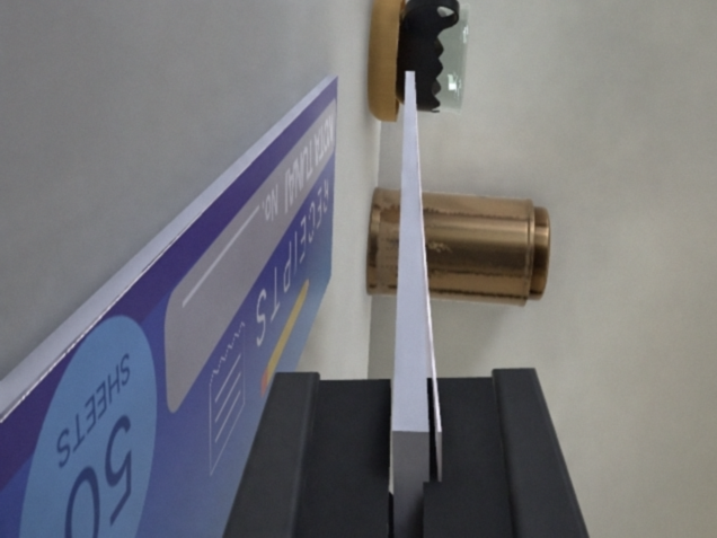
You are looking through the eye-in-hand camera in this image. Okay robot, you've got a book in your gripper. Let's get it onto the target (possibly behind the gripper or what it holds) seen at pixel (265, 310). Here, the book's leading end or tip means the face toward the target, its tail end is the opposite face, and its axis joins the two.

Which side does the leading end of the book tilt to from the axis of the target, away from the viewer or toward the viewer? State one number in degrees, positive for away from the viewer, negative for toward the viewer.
-0.9

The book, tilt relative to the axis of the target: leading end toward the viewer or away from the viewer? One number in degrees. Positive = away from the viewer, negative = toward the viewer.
-0.9

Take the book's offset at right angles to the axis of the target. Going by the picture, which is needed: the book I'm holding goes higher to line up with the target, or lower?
lower

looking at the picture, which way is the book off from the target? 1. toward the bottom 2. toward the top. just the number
2

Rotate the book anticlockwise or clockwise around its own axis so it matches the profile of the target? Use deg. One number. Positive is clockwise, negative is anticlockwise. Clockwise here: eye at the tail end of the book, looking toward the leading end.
-1.1

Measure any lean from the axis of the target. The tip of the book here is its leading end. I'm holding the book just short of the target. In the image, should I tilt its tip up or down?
Up

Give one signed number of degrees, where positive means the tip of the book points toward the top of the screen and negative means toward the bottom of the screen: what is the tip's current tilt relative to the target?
-4.8

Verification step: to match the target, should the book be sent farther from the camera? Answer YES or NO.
YES

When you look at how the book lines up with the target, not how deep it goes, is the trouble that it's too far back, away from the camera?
No

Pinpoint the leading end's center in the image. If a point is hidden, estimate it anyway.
(405, 300)

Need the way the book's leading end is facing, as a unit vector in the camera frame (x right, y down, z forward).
[-1.00, 0.01, -0.03]

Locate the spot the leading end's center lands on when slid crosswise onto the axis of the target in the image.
(404, 320)

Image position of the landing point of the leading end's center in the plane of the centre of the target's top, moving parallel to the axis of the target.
(263, 290)
